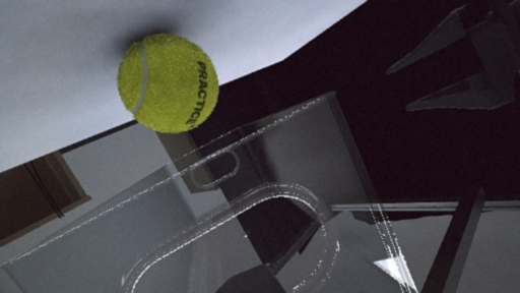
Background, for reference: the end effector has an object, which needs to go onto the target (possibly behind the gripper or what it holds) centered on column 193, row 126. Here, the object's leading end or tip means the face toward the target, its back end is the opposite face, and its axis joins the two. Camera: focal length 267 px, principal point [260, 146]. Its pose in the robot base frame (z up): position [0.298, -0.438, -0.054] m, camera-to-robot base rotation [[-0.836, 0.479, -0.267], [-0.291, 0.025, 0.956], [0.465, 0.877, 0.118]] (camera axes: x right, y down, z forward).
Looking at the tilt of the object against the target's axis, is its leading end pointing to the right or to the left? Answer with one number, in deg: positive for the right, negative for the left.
0.7
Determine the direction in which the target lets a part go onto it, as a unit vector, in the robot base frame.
[0.00, 0.00, -1.00]
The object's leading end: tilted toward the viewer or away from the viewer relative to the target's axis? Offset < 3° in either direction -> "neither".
neither
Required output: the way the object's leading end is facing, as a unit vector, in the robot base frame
[-0.01, 0.00, -1.00]
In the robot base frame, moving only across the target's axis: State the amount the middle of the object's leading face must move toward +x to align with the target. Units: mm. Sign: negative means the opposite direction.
-5.1
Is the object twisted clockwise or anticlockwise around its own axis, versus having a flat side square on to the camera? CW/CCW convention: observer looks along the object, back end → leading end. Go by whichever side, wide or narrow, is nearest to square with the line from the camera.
anticlockwise
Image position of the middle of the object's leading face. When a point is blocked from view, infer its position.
[198, 150]
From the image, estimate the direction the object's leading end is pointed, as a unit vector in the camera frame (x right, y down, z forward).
[-0.46, -0.88, -0.11]
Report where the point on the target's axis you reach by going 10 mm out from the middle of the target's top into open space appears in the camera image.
[200, 139]
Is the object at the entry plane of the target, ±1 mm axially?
no
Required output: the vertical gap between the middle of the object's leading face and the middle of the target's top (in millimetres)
16.5 mm
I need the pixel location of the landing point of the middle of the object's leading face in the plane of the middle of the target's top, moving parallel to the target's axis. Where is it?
[186, 129]
